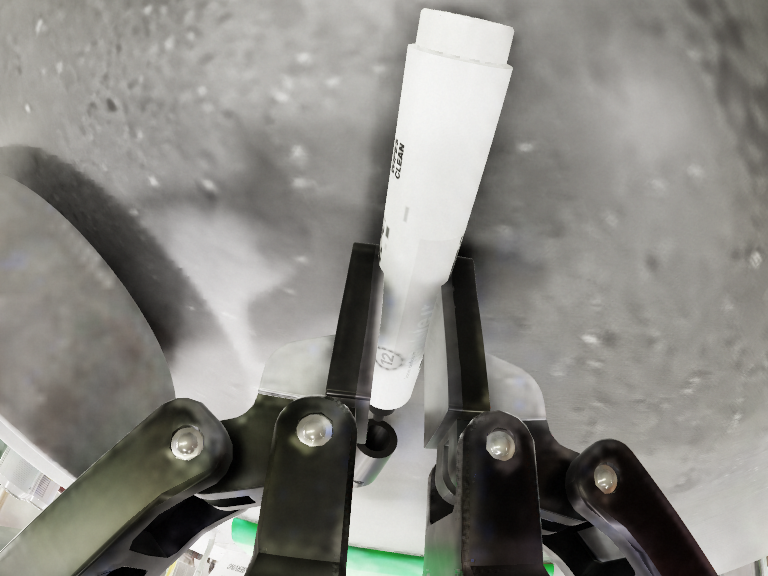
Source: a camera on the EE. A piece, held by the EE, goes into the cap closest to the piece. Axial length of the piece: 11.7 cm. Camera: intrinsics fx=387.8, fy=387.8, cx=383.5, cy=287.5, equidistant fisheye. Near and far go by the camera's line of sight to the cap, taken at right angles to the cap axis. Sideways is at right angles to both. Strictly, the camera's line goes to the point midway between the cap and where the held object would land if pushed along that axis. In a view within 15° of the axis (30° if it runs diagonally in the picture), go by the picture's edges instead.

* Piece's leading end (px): (377, 419)
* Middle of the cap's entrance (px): (376, 438)
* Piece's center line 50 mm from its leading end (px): (401, 321)
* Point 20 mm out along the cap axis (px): (392, 412)
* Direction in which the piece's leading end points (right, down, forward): [-0.13, 0.73, 0.67]
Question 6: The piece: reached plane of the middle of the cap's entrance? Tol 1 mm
No
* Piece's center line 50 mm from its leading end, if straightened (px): (430, 325)
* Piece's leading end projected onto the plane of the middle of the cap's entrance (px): (370, 431)
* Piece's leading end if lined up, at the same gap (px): (383, 425)
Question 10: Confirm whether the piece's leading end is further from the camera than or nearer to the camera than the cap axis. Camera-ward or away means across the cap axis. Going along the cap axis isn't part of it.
Further
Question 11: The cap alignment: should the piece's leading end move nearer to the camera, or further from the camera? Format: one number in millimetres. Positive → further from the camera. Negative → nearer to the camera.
-1.1
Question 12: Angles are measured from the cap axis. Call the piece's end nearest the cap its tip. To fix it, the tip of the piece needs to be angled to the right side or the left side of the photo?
It needs to be angled to the left side.
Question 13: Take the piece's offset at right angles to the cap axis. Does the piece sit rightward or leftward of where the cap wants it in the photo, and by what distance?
Leftward, 2.9 mm
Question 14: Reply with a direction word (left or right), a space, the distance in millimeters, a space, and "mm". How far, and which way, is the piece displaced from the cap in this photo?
left 2.9 mm
